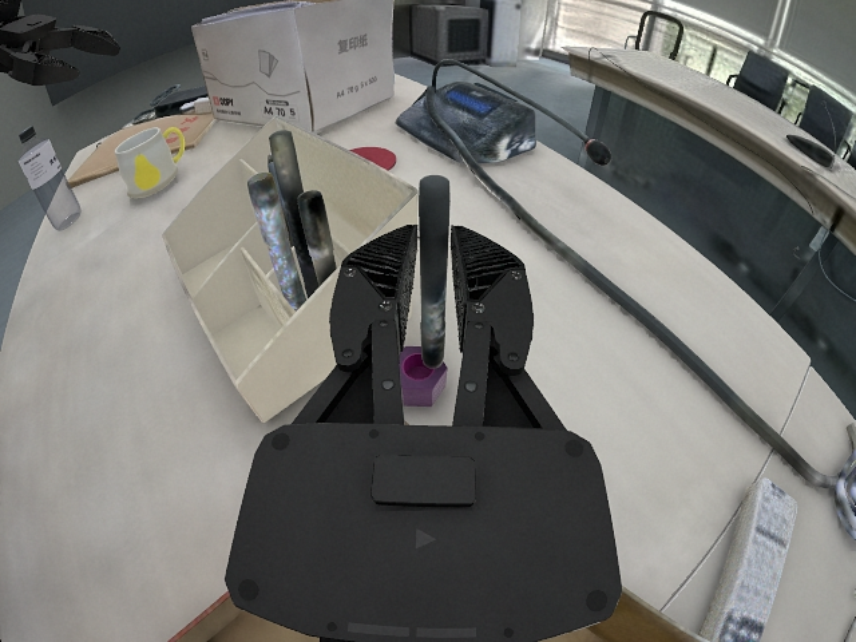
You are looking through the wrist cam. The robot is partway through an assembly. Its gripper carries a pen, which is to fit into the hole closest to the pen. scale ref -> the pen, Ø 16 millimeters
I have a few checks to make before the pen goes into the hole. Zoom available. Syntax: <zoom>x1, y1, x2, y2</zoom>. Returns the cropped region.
<zoom>350, 270, 490, 410</zoom>
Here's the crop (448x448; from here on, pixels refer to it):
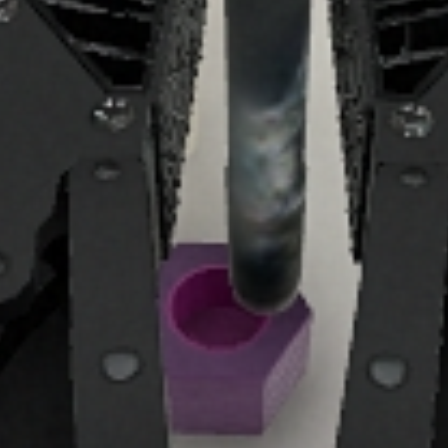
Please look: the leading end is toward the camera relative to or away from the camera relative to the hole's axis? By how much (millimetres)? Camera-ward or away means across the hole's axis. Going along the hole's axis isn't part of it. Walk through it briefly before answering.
Leading end at (265, 290), hole at (219, 307)
Gap along the axis ≈ 1.2 mm
Pushed straight in, it lands at (264, 293)
Its miss has a component of 14.8 px away from the camera
Scale that way ≈ 3.75 px/mm
Offset = 14.8 / 3.75 = 3.9 mm
So: away, 3.9 mm
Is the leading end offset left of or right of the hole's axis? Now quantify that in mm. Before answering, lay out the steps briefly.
Leading end at (265, 290), hole at (219, 307)
Gap along the axis ≈ 1.2 mm
Pushed straight in, it lands at (264, 293)
Its miss has a component of 45.5 px right
Scale that way ≈ 4.54 px/mm
Offset = 45.5 / 4.54 = 10.0 mm
So: right, 10.0 mm
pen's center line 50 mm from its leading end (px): (266, 144)
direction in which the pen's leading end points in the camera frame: [0.00, 0.64, 0.77]
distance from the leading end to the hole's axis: 10.8 mm
